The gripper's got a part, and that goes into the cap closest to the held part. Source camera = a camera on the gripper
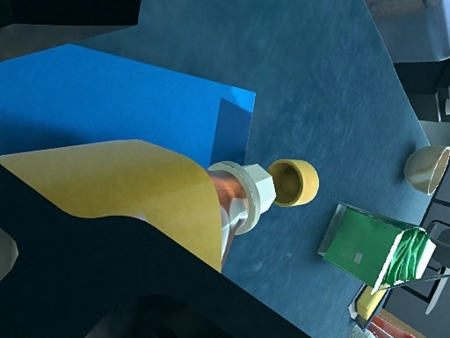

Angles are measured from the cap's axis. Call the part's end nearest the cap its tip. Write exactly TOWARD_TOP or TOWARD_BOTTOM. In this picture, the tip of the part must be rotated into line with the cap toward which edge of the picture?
TOWARD_BOTTOM
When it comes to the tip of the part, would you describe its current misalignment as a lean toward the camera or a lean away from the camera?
Away
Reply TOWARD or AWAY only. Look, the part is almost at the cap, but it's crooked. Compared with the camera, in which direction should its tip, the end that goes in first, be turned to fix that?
TOWARD
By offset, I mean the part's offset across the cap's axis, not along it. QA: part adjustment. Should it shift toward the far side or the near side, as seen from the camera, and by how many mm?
Far side, 11.7 mm
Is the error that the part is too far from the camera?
No
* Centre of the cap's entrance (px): (282, 183)
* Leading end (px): (255, 187)
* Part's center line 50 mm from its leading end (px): (167, 225)
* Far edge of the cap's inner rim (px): (266, 184)
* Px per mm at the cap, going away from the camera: 1.3
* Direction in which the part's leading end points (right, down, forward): [0.71, -0.22, 0.67]
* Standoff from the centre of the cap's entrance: 3.70 cm
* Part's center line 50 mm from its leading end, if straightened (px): (159, 194)
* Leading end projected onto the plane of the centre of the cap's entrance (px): (298, 184)
